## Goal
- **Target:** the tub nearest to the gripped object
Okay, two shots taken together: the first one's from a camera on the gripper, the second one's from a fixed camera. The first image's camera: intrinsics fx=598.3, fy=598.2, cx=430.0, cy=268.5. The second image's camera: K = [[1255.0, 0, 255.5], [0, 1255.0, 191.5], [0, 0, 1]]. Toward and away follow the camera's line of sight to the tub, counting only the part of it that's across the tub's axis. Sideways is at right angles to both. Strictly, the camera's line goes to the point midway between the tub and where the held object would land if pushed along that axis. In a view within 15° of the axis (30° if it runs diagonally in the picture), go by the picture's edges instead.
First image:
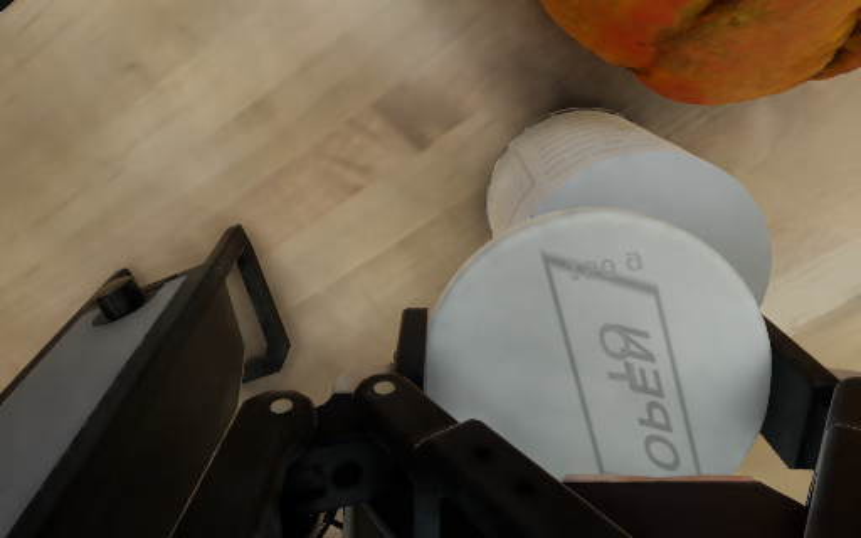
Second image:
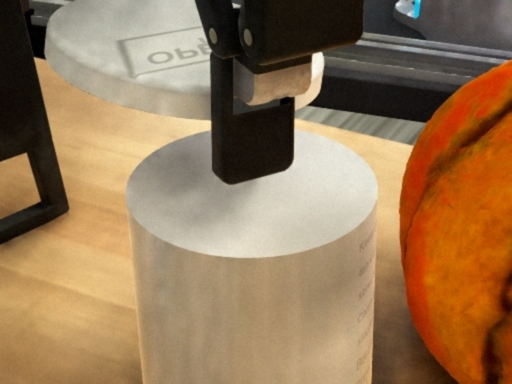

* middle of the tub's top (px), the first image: (638, 280)
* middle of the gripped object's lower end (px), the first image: (586, 371)
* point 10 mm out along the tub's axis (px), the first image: (649, 295)
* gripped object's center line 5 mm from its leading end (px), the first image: (591, 379)
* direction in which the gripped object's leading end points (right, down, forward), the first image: [0.04, -0.18, 0.98]
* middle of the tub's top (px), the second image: (251, 185)
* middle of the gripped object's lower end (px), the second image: (184, 64)
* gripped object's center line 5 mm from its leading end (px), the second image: (186, 48)
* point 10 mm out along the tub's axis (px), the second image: (250, 156)
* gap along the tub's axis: 33 mm
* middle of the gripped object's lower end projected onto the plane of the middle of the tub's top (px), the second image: (189, 163)
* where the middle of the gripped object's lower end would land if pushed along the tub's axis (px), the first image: (562, 311)

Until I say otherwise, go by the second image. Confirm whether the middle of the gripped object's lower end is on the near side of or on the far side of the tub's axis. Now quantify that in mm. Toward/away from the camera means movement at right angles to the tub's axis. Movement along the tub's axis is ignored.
far side, 14 mm

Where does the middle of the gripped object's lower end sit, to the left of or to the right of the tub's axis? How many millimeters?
left, 18 mm

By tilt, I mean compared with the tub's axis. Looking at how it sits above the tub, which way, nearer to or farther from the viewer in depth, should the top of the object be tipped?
Toward the viewer

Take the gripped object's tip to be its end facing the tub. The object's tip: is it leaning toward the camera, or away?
toward

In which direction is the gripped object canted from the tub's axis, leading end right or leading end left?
left

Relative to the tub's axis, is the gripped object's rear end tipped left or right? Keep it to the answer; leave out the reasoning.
right
